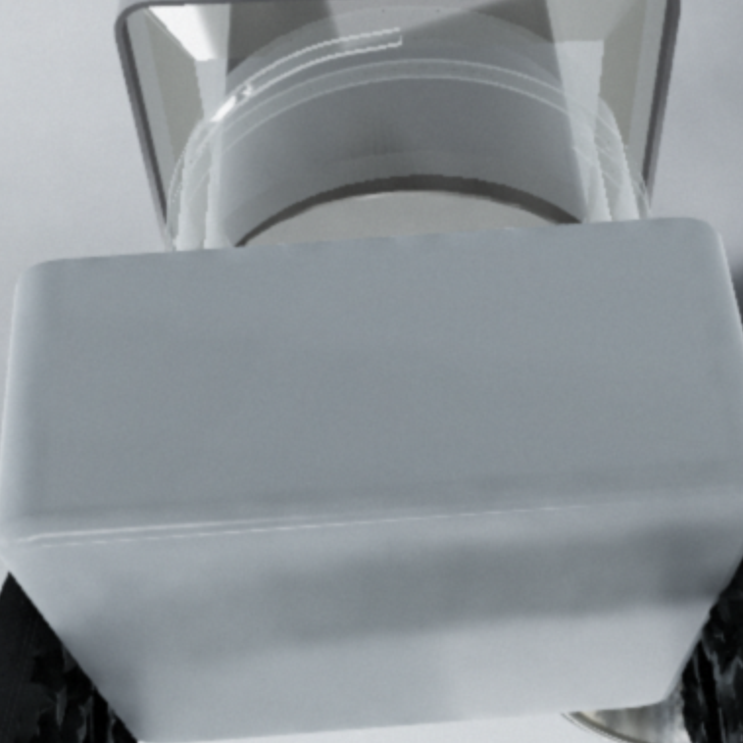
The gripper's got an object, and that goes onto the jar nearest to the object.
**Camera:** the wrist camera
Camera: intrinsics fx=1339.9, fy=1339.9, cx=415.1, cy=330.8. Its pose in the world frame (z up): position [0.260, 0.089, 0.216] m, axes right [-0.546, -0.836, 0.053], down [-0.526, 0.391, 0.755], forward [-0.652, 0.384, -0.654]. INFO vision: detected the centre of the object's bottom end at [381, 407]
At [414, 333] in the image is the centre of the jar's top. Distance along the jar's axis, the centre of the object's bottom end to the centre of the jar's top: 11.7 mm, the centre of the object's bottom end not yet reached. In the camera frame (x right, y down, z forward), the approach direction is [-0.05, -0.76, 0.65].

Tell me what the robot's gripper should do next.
Tilt the object's back end 10° toward the viewer, pivoting on its leading end. Move the object 3.9 mm to the right and 2.6 mm away from the viewer. Then guide it straight on.
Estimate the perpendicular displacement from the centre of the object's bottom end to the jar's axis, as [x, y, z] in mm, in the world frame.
[-4.2, -2.0, 0.0]
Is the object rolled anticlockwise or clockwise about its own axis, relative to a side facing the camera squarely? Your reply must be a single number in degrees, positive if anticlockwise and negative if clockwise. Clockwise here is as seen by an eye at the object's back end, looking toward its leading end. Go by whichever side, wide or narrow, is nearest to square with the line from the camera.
0
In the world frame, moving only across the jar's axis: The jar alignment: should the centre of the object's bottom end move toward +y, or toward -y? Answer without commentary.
-y
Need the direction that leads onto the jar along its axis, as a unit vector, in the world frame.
[0.00, 0.00, -1.00]
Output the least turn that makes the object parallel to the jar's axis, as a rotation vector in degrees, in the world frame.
[4, 9, 0]
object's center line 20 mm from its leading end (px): [394, 597]
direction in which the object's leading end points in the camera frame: [-0.08, -0.85, 0.52]
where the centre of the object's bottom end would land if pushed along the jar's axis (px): [377, 320]
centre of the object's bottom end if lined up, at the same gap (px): [420, 420]
